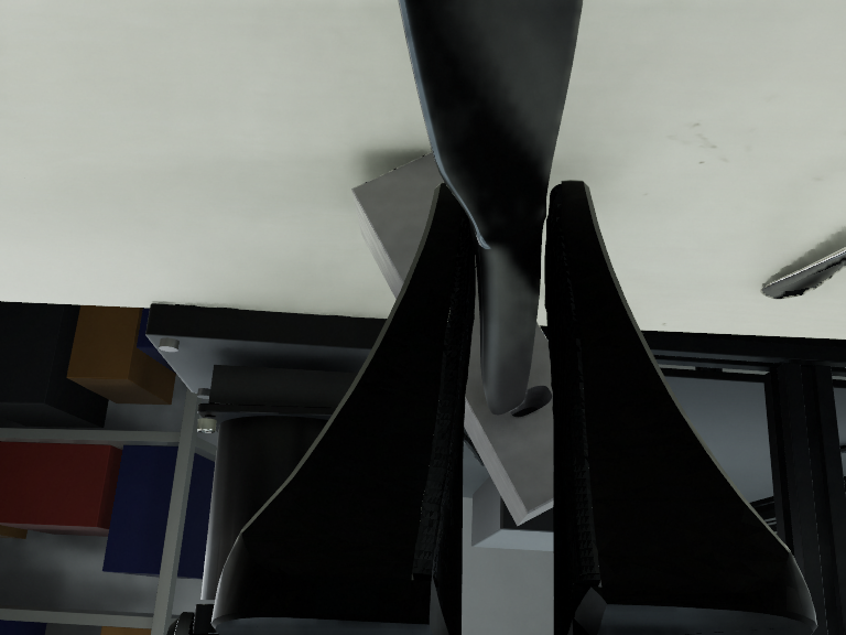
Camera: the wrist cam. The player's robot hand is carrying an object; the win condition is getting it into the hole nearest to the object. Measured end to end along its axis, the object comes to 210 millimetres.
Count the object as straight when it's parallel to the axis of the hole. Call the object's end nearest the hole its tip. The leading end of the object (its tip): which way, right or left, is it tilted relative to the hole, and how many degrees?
Right, 4°
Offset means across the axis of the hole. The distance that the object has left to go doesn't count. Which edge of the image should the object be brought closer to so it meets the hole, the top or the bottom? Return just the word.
top
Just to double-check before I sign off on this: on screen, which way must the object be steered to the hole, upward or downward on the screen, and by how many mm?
Upward, 1.8 mm
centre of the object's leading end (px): (506, 403)
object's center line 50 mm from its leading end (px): (506, 346)
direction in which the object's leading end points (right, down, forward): [0.09, 0.33, 0.94]
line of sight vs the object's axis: 13°
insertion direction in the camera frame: [0.03, 0.33, 0.94]
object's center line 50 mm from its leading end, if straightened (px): (523, 345)
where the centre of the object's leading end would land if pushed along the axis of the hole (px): (505, 407)
